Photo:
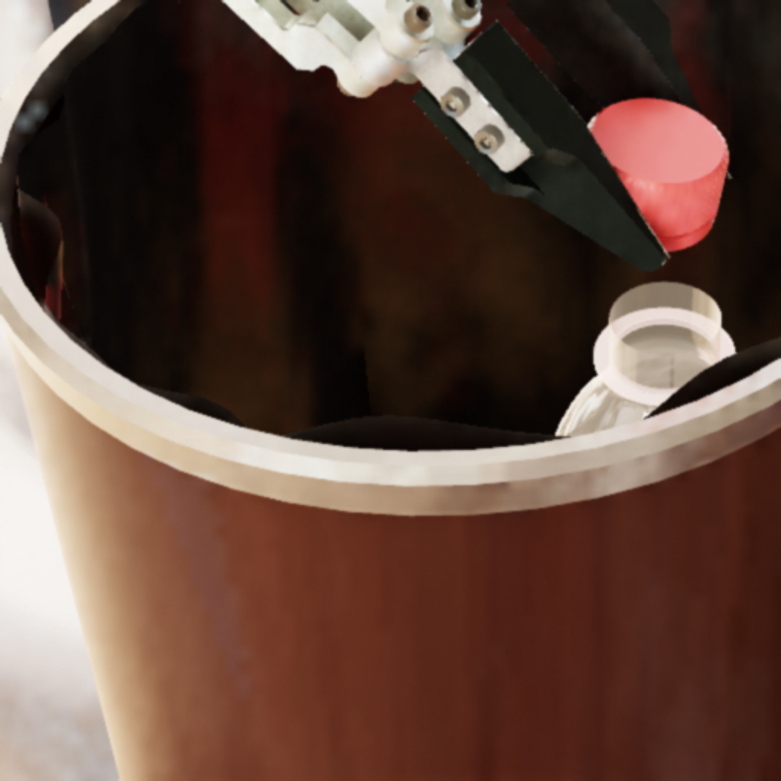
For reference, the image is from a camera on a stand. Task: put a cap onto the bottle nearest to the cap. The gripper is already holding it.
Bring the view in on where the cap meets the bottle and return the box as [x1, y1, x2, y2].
[341, 110, 781, 550]
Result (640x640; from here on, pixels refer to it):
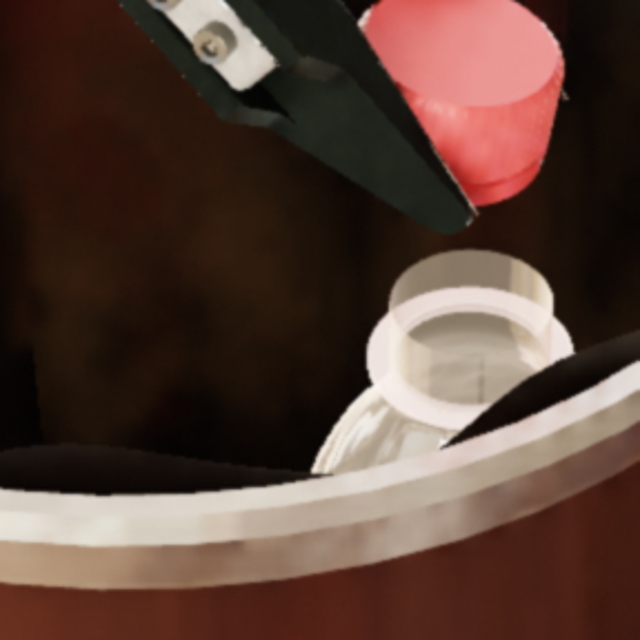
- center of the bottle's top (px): [470, 353]
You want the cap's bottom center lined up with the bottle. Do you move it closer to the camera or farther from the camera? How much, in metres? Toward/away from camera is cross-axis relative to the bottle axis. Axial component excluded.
farther, 0.008 m
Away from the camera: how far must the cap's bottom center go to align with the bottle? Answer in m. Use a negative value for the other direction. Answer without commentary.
0.008
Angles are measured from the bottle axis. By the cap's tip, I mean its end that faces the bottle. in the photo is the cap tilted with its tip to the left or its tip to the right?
left
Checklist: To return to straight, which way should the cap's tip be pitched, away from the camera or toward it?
The tip should be pitched 2° toward the camera.
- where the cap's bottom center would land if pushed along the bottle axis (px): [435, 386]
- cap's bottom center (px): [439, 136]
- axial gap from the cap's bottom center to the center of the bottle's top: 0.050 m
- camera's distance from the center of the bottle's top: 49.4 cm
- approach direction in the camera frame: [0.07, 0.73, 0.68]
